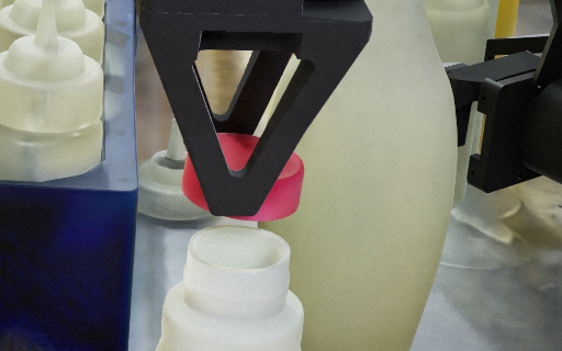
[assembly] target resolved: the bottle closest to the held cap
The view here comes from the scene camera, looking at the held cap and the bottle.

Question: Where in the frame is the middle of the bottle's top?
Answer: (239, 247)

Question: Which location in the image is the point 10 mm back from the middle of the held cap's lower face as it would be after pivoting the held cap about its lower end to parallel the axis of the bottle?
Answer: (242, 166)

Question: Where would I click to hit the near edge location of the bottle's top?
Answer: (237, 271)

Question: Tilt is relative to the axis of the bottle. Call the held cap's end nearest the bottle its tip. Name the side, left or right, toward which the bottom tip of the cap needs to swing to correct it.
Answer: right

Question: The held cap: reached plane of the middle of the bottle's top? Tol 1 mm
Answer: No

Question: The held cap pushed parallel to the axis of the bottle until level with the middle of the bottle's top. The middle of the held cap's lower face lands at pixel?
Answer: (237, 227)

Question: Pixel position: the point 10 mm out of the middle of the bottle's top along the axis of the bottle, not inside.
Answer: (241, 219)

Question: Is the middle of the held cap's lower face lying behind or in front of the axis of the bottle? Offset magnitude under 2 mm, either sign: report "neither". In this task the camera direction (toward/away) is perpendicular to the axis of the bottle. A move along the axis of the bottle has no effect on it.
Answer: Behind

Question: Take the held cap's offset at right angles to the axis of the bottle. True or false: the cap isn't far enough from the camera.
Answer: False

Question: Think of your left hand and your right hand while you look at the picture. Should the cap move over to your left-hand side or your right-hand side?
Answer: It should move over to the right-hand side.

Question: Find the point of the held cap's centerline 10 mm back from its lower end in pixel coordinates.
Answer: (245, 166)

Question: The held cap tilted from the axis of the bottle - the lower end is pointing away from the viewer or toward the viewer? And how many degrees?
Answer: Toward, 1 degree

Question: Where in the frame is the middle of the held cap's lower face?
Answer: (239, 194)

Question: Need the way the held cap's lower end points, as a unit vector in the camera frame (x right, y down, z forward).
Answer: [-0.17, 0.90, 0.40]
